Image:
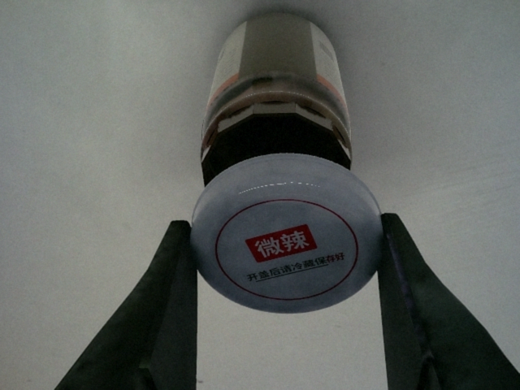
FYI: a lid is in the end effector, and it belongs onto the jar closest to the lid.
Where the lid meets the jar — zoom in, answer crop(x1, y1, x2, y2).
crop(150, 20, 460, 330)
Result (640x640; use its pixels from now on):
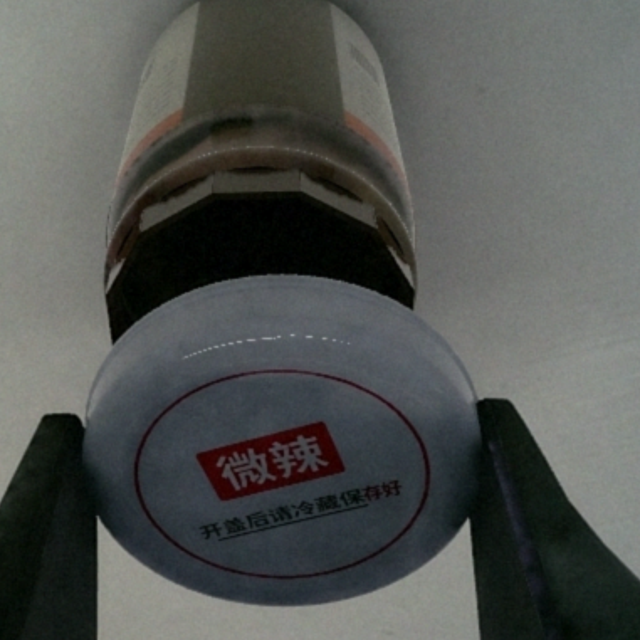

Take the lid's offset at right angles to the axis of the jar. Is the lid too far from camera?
Yes

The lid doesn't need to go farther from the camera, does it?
No, it doesn't.

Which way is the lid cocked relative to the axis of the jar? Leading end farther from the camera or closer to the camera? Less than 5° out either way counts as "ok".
ok

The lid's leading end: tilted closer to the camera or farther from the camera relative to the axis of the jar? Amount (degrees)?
1° closer

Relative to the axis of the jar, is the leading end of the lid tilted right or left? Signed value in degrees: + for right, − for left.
1
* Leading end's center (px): (280, 434)
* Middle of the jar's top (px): (259, 327)
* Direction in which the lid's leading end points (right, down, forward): [0.04, -0.63, 0.78]
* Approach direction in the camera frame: [0.03, -0.61, 0.79]
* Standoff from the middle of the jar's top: 26 mm
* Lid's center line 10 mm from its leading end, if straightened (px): (281, 478)
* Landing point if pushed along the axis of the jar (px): (279, 338)
